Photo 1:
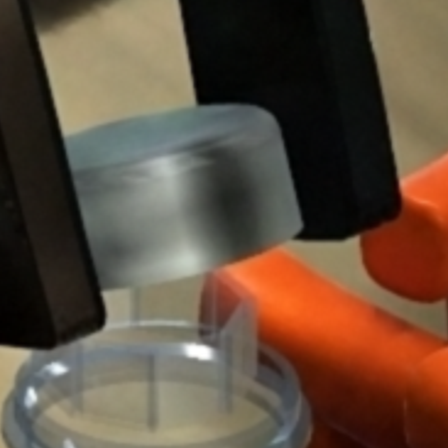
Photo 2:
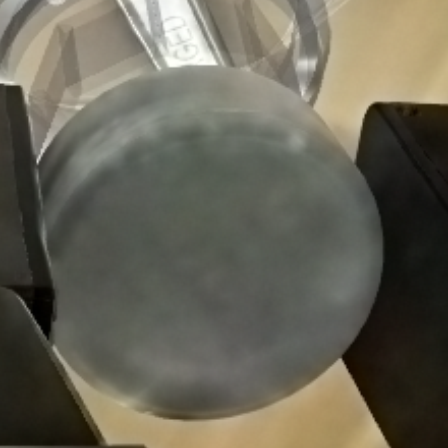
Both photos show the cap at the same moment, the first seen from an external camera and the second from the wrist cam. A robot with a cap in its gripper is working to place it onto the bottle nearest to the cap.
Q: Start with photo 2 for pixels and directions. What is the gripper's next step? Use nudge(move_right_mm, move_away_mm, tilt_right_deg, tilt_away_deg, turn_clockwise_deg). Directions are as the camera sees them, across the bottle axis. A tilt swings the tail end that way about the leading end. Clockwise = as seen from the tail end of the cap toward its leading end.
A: nudge(0.0, -2.6, -4, 19, 0)
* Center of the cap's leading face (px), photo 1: (167, 252)
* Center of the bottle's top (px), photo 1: (144, 302)
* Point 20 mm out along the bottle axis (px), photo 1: (145, 114)
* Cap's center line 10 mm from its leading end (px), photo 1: (145, 151)
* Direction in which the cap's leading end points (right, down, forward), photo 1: [0.22, 0.96, 0.17]
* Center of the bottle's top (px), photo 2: (170, 142)
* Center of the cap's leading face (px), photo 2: (185, 218)
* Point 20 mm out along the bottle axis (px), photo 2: (205, 328)
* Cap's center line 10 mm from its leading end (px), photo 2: (206, 277)
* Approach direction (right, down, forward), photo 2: [0.02, -0.73, 0.68]
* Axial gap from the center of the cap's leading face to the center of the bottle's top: 6 mm
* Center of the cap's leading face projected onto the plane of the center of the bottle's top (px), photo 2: (174, 164)
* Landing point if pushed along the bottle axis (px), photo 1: (167, 310)
